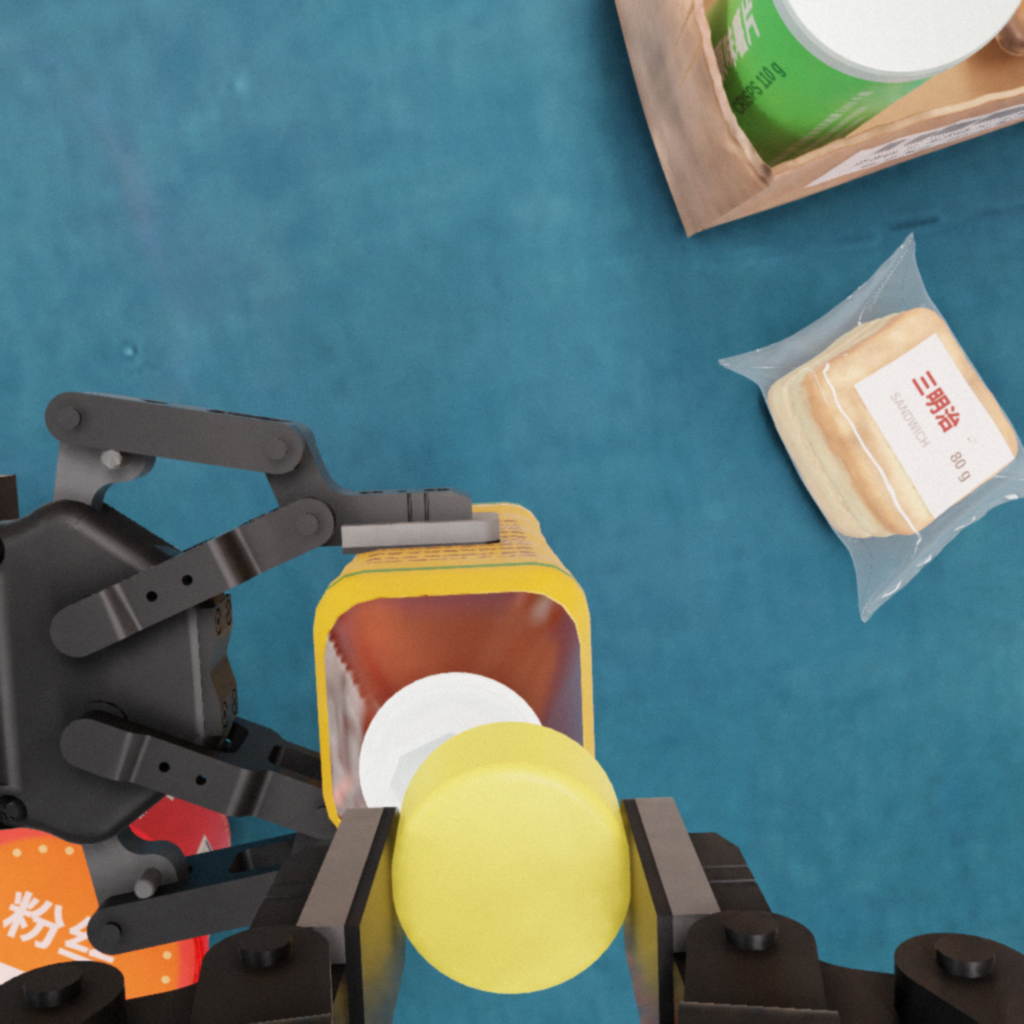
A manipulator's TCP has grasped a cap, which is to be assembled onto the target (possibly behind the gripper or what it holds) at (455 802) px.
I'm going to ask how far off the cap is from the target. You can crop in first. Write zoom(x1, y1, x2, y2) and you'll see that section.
zoom(320, 624, 720, 1024)
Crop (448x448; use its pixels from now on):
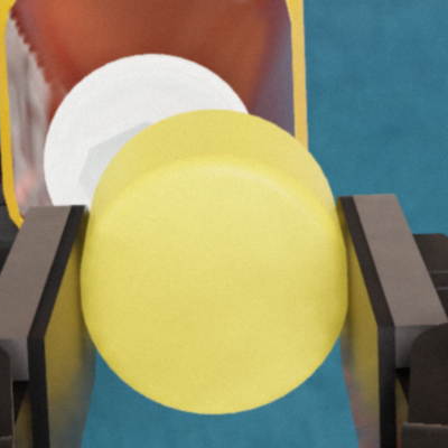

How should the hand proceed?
Shift the cap 8 mm left and 3 mm away from the camera. Then slide it straight on.

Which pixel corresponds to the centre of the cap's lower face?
(212, 228)

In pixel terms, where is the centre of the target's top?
(151, 200)

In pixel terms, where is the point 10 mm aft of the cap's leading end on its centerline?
(214, 263)

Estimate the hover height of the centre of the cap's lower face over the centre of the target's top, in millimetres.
19

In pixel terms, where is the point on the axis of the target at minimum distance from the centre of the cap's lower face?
(149, 254)

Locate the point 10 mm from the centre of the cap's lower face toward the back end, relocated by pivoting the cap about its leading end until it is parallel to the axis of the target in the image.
(216, 260)

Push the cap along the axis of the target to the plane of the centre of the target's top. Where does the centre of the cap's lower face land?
(207, 177)
